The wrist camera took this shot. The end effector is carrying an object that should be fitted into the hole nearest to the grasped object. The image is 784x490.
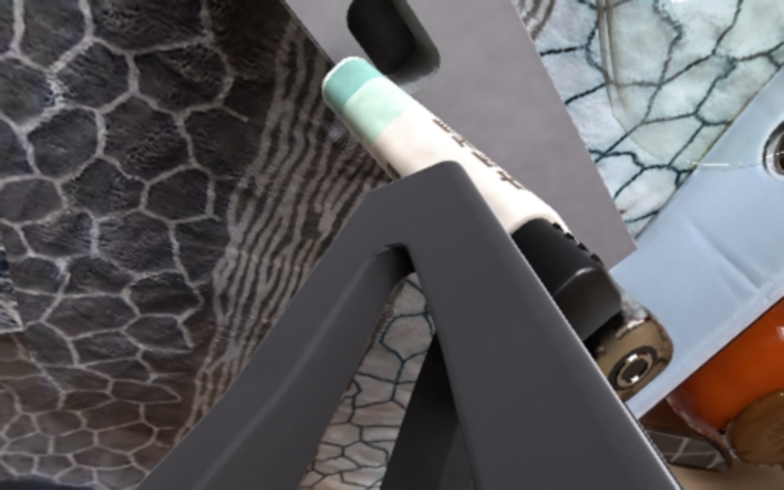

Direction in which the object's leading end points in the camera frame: [-0.37, -0.52, 0.77]

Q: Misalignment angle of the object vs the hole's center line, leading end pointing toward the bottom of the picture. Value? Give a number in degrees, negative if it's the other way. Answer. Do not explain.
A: -1

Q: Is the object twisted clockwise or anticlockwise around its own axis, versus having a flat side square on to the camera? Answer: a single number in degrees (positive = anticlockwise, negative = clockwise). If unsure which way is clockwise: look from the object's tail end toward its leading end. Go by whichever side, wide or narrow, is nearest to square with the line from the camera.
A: -4

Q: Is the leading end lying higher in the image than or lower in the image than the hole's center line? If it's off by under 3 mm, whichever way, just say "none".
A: Lower
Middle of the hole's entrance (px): [395, 41]

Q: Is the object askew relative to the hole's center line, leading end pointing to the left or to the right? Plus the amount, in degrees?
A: 4° left

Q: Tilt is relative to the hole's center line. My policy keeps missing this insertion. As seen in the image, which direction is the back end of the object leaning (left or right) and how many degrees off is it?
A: Right, 4 degrees

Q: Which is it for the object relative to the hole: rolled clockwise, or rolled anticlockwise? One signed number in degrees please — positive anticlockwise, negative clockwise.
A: 3

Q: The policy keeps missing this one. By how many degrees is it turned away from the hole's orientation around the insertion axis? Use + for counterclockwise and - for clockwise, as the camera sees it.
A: 3°
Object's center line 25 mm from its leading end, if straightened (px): [403, 149]
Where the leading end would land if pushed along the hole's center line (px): [364, 103]

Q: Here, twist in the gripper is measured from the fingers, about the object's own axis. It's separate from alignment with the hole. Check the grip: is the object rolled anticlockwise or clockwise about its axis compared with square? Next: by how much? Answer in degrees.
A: 3° anticlockwise
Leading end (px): [366, 105]

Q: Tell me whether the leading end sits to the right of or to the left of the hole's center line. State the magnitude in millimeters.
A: 7.2 mm left
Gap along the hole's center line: 1.9 mm
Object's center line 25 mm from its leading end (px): [412, 150]
